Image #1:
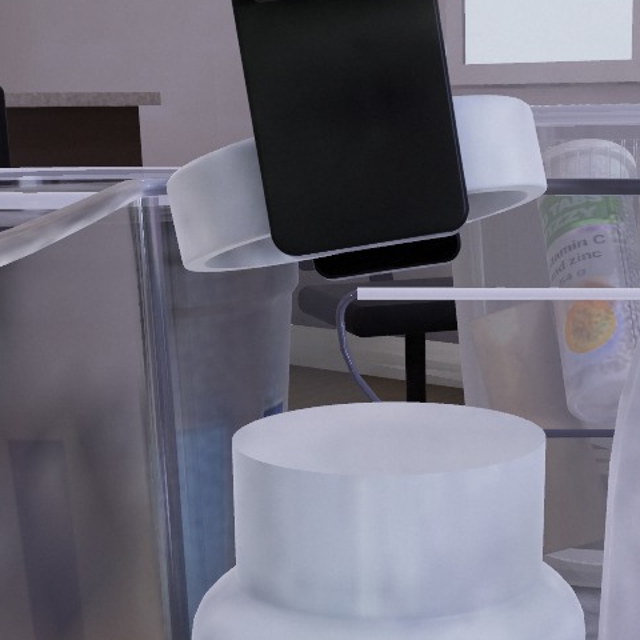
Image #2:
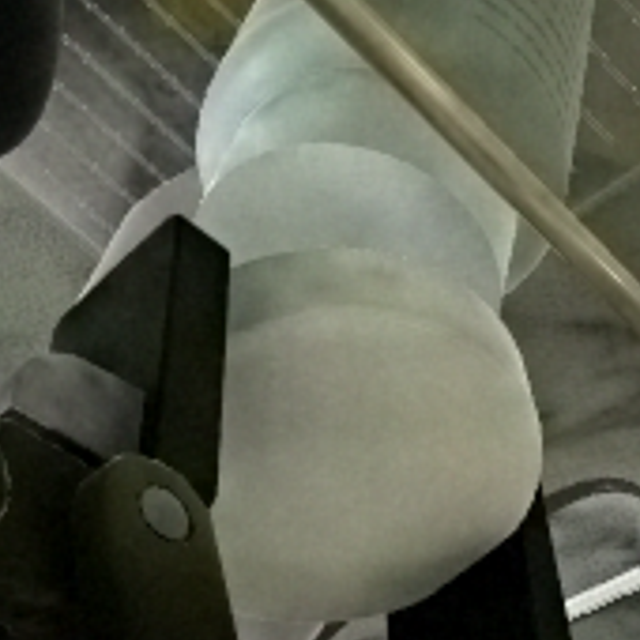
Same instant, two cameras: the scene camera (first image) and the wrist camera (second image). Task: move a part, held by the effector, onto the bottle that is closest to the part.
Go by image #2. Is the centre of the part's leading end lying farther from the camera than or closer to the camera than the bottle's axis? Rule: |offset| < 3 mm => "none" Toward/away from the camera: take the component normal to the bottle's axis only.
none
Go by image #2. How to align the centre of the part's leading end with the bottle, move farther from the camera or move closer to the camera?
Farther
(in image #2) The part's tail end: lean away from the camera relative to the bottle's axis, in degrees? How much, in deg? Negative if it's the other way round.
-5
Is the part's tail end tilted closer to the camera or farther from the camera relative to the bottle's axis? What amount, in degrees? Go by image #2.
Closer, 5°
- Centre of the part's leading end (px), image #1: (367, 231)
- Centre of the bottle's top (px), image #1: (389, 433)
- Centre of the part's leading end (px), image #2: (323, 418)
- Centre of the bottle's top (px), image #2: (342, 284)
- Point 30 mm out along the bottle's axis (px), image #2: (292, 443)
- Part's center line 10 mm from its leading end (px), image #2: (330, 479)
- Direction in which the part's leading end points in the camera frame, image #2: [-0.13, -0.66, 0.74]
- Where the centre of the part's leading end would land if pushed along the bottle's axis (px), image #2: (362, 283)
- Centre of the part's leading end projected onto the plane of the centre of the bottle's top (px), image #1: (372, 430)
